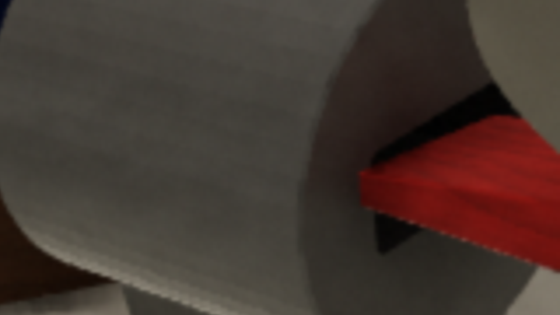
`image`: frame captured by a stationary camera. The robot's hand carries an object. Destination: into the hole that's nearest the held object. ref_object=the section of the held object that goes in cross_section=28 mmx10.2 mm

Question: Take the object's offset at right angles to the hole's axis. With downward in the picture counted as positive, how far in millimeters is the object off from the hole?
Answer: +1.2 mm
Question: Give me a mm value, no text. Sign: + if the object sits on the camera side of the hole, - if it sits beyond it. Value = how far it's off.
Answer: 7.1
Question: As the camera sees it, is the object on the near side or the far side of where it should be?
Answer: the near side
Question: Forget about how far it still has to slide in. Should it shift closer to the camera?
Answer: No
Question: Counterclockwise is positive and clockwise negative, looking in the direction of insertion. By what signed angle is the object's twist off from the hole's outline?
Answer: -8°
